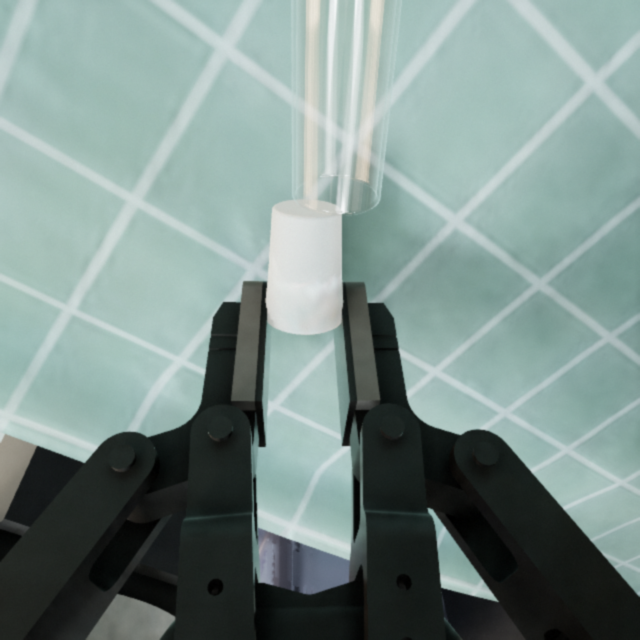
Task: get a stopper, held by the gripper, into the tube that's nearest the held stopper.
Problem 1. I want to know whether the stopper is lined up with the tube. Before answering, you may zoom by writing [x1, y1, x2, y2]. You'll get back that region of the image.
[170, 140, 380, 350]
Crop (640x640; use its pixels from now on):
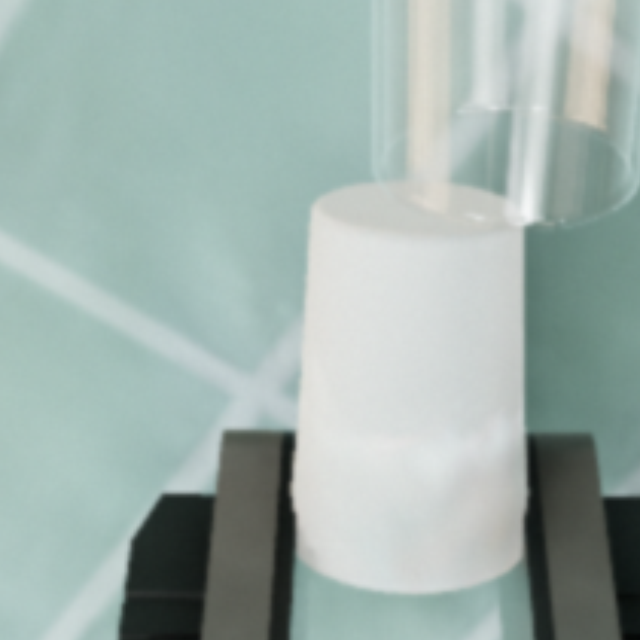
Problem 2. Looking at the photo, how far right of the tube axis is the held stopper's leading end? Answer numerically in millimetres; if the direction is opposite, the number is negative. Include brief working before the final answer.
Leading end at (417, 204), tube at (506, 168)
Gap along the axis ≈ 3.1 mm
Pushed straight in, it lands at (418, 166)
Its miss has a component of 88.1 px left
Scale that way ≈ 13.57 px/mm
Offset = 88.1 / 13.57 = 6.5 mm
So: -6.5
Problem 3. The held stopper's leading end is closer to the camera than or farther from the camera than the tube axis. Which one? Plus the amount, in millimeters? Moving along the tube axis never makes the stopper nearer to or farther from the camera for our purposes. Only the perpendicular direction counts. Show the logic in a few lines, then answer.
Leading end at (417, 204), tube at (506, 168)
Gap along the axis ≈ 3.1 mm
Pushed straight in, it lands at (418, 166)
Its miss has a component of 1.0 px closer to the camera
Scale that way ≈ 6.08 px/mm
Offset = 1.0 / 6.08 = 0.2 mm
So: closer, 0.2 mm
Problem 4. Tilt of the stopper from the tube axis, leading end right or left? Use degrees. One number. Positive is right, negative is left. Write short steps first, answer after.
Leading end at (417, 204)
20 mm back along its center line: (411, 450)
If it were straight, that would be at (414, 424)
The difference has a component of 1.0 px left
At about 12.27 px/mm, that's 1.0 / 12.27 = 0.1 mm
Its rear end leans asin(0.1 / 20) = 0° that way
So: 0
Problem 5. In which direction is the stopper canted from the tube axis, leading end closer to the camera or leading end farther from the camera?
farther
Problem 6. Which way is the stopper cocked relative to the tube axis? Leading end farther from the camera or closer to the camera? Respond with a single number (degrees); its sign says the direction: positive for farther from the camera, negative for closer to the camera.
12
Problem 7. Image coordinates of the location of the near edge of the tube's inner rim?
(507, 227)
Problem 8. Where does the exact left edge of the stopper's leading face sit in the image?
(310, 200)
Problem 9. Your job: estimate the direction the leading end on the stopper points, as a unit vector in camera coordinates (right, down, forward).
[0.04, -0.89, -0.45]
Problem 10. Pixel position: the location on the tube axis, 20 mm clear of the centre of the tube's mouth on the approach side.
(494, 395)
